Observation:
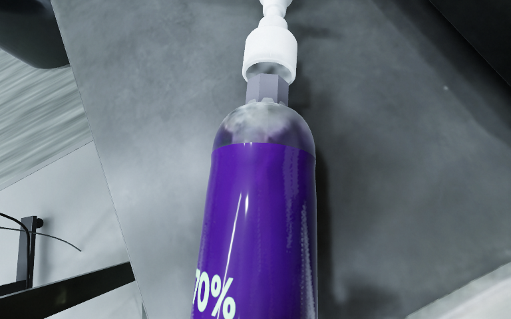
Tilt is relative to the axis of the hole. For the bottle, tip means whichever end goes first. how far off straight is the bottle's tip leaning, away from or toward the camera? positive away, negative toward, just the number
+4°
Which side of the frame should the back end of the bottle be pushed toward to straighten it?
Left
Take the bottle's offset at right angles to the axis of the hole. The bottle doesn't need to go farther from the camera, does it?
No, it doesn't.
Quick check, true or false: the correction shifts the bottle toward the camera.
True
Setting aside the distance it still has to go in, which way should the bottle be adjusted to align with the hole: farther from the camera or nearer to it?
Nearer
